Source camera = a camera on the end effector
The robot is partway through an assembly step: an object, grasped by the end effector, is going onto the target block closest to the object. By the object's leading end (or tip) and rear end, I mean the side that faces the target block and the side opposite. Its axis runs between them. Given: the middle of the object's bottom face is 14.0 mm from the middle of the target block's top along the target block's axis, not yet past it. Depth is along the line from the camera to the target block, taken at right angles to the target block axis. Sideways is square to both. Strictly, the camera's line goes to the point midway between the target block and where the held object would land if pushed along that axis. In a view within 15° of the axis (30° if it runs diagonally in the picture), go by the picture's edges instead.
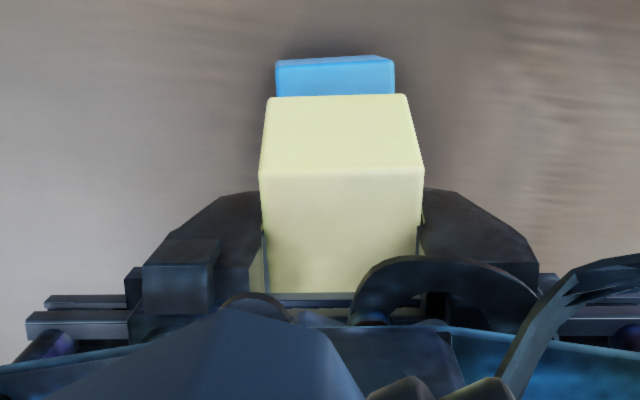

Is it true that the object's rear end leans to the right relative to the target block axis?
No

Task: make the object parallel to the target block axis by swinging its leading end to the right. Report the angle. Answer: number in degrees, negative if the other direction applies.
-10

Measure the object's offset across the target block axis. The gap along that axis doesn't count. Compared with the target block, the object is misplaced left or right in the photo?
Left

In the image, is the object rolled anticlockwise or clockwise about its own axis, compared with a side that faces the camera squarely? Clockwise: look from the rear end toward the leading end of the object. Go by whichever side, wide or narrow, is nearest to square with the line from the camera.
Clockwise

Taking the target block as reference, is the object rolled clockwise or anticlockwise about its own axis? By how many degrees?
1 deg clockwise

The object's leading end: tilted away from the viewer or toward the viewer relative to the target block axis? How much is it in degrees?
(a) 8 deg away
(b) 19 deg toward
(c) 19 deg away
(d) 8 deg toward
b

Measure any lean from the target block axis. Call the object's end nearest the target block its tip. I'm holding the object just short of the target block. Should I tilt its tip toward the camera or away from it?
Away from the camera.

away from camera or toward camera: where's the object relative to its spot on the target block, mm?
away from camera, 2 mm

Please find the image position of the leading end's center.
(338, 211)

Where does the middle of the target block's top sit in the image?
(340, 184)

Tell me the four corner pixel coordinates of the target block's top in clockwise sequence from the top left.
(273, 65), (396, 58), (401, 291), (290, 299)

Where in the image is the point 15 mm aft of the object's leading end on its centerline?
(340, 252)

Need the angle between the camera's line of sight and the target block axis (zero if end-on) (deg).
15

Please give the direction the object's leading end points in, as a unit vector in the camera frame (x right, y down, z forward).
[-0.01, -0.59, 0.81]

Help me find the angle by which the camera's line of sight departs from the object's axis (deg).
37

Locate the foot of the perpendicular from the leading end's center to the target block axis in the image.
(346, 198)

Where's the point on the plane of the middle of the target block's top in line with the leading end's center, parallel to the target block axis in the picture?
(333, 196)
